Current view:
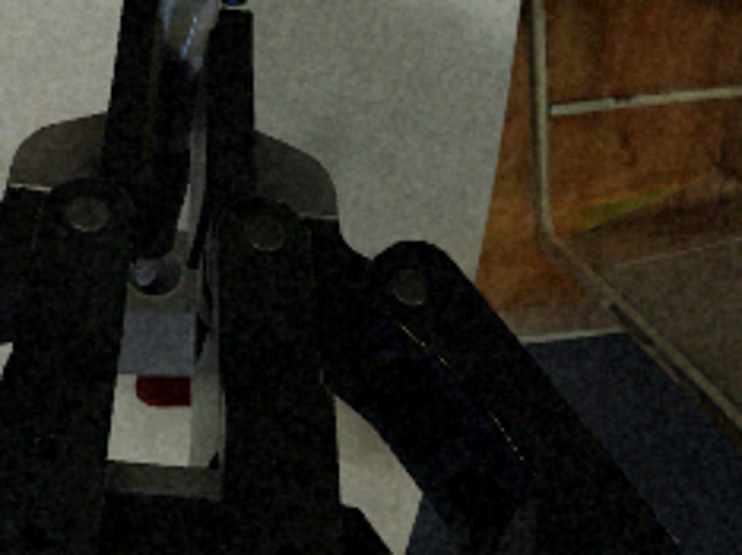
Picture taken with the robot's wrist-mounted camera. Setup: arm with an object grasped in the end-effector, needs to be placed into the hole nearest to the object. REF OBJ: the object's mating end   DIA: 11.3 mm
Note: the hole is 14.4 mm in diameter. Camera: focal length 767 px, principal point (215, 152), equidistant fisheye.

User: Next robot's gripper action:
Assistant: Shift the object 2 mm right and 5 mm away from the camera. Then guide it straight in.
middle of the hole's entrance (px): (153, 271)
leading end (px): (143, 278)
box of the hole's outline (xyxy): [126, 247, 181, 295]
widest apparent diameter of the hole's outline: 55 px
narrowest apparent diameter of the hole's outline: 48 px
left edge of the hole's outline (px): (126, 266)
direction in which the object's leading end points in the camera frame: [-0.15, 0.60, 0.78]
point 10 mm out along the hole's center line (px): (157, 251)
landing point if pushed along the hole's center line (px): (142, 287)
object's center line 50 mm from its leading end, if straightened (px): (163, 156)
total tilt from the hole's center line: 1°
